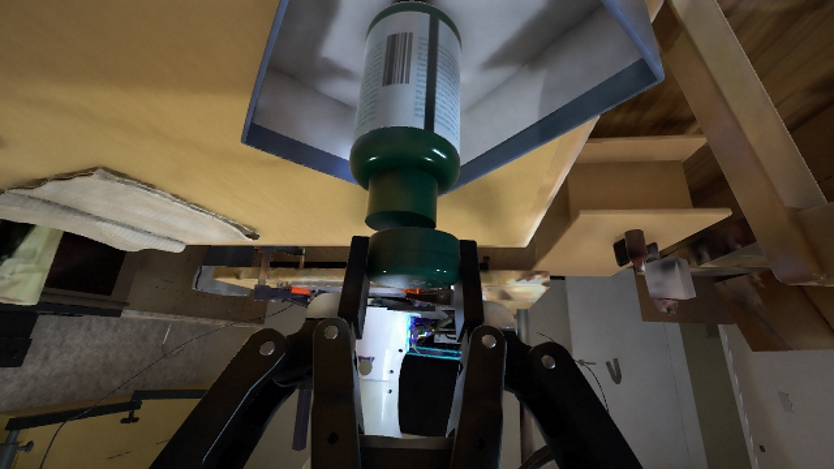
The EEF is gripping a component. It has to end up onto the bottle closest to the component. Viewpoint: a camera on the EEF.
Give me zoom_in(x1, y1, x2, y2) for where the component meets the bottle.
zoom_in(310, 130, 510, 330)
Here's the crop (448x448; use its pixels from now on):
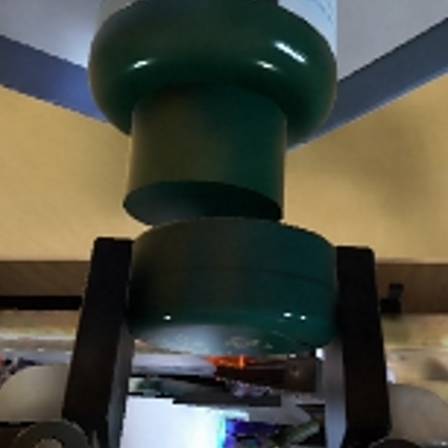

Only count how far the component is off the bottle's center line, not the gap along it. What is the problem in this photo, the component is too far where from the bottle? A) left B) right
B

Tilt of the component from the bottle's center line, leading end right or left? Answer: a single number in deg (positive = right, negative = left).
-1

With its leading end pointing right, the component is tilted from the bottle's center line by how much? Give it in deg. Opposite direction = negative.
-1

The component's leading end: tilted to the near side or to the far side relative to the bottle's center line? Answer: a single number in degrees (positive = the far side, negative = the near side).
-1

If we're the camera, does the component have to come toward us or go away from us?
toward us

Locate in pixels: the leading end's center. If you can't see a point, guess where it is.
(234, 249)

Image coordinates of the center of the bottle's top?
(203, 212)

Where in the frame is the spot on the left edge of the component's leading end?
(132, 245)

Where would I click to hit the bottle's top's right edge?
(283, 217)

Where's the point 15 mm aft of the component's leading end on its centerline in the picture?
(231, 326)

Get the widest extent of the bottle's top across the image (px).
161 px

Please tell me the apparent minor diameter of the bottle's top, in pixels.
56 px

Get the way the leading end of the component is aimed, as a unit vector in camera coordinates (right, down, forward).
[0.03, -0.95, 0.31]

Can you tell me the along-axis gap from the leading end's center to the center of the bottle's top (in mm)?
6 mm

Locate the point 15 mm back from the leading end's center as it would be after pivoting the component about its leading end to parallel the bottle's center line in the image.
(229, 325)

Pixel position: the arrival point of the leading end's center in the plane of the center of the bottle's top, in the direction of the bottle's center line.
(236, 219)
